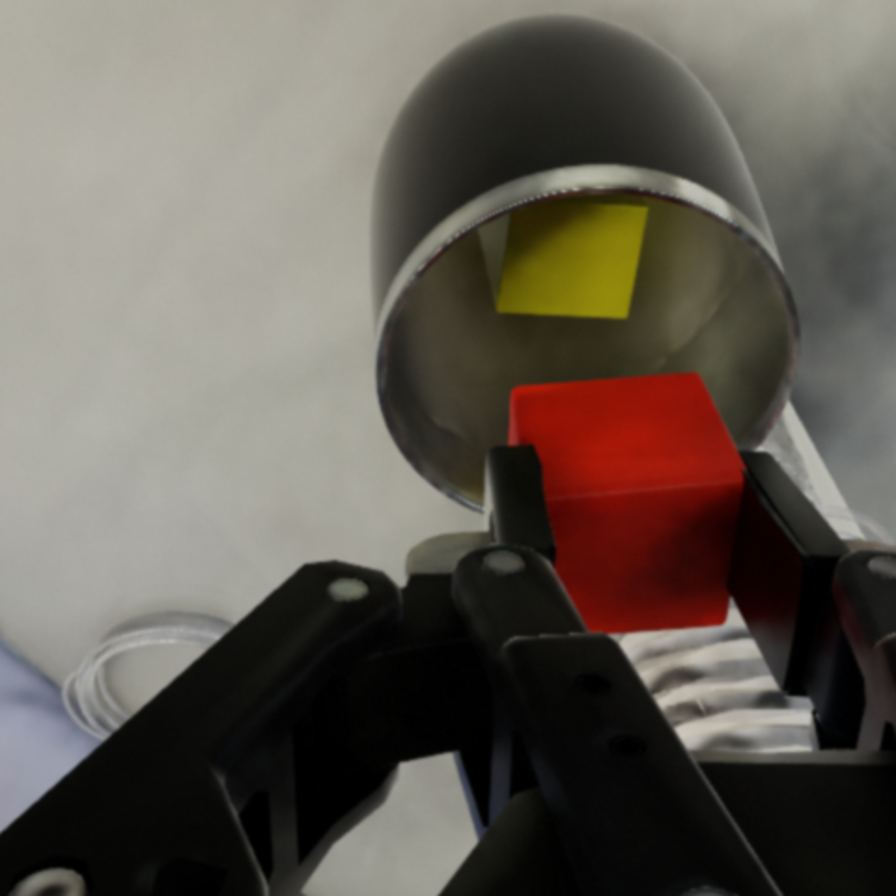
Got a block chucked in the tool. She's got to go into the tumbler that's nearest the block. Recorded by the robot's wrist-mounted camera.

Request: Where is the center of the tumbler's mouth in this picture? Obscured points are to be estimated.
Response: (587, 377)

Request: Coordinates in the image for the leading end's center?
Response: (598, 440)

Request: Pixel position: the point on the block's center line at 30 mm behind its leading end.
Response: (621, 546)

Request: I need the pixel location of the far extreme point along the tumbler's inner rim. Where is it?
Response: (616, 522)

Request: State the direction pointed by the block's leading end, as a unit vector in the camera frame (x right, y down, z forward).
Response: [-0.01, -0.53, 0.85]

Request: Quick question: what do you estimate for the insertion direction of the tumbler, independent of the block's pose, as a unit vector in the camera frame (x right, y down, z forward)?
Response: [-0.02, -0.58, 0.82]

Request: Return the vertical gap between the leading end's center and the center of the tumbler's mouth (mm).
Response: 4.7 mm

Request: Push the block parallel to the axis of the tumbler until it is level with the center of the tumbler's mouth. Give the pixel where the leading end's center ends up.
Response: (595, 425)

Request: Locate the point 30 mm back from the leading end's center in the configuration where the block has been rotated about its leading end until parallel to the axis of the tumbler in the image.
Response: (621, 553)

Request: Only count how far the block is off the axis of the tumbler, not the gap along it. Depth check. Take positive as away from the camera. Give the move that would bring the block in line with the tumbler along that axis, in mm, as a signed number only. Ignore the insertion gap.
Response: -11.6

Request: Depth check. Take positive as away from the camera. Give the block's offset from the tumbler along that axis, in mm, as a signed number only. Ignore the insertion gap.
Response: +11.6

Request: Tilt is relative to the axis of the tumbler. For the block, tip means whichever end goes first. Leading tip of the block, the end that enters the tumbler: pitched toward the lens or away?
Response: Away

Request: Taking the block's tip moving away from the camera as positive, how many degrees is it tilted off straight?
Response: 3.1°

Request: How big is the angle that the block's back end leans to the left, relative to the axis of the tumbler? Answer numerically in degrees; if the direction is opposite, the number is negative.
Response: -0.7
